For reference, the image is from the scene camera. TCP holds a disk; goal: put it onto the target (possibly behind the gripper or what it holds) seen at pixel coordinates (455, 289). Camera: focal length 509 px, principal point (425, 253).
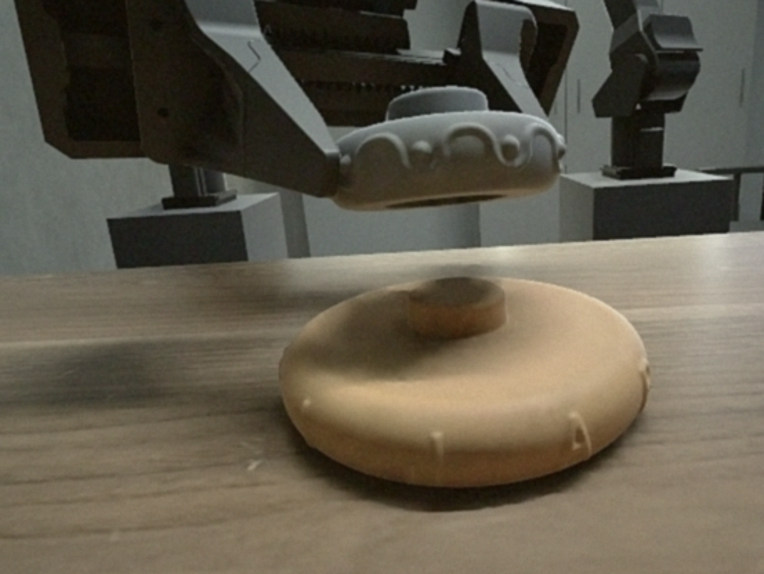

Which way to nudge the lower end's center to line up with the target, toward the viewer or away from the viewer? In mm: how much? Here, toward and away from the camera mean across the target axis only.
Toward, 3.8 mm

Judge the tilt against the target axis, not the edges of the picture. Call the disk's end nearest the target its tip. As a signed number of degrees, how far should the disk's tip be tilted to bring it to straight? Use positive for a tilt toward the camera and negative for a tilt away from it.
-12°

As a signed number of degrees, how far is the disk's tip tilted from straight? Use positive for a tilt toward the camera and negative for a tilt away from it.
+12°

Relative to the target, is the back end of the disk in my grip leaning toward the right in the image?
No
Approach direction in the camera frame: [0.06, 0.97, 0.24]
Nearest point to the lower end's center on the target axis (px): (451, 203)
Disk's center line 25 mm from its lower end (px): (436, 105)
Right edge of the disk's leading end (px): (553, 191)
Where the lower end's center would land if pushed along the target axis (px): (450, 285)
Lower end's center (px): (445, 201)
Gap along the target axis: 22.8 mm
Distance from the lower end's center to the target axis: 4.1 mm
